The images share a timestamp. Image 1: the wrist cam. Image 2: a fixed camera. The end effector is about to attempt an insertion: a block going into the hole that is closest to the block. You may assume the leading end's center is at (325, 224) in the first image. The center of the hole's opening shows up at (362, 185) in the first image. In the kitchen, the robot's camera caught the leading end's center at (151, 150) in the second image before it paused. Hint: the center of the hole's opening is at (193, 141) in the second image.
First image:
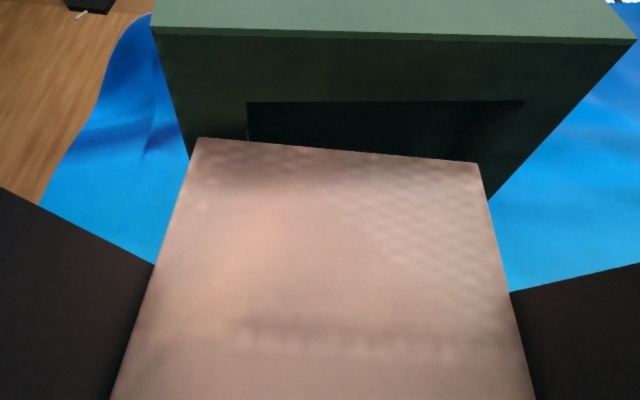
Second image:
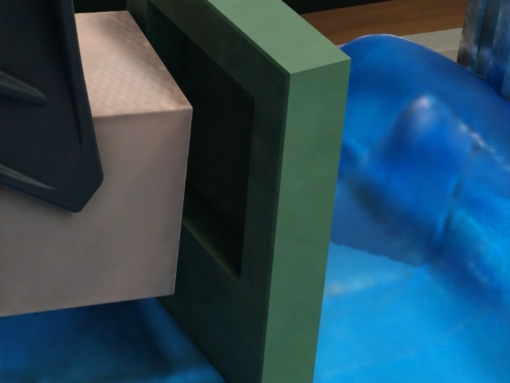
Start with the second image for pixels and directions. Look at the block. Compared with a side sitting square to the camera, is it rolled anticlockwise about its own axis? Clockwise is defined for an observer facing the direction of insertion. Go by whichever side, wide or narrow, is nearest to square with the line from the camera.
No
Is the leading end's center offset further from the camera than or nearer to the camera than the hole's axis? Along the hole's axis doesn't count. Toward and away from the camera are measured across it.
Further
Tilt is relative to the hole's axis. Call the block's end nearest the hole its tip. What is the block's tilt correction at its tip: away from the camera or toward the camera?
The tip needs 6° away from the camera.
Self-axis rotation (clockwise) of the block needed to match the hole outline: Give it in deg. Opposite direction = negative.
1
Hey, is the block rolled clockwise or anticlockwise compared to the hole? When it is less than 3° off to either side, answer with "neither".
neither
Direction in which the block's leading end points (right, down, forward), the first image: [0.06, -0.81, 0.58]
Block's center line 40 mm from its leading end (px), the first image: (316, 389)
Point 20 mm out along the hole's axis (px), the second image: (128, 158)
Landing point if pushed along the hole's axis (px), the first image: (322, 200)
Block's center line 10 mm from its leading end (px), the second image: (117, 153)
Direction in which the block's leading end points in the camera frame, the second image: [0.93, -0.10, 0.36]
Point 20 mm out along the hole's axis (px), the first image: (376, 254)
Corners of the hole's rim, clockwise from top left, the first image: (243, 101), (526, 100), (426, 231), (255, 241)
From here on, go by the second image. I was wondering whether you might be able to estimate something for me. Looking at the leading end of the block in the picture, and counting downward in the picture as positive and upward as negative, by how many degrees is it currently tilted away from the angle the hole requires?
+9°
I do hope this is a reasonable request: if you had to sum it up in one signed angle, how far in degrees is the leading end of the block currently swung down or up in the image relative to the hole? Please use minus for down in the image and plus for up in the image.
-9°
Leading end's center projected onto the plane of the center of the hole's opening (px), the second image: (174, 143)
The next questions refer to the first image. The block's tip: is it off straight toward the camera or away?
Away, by 6°.
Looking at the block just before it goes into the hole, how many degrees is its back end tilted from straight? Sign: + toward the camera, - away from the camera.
+6°
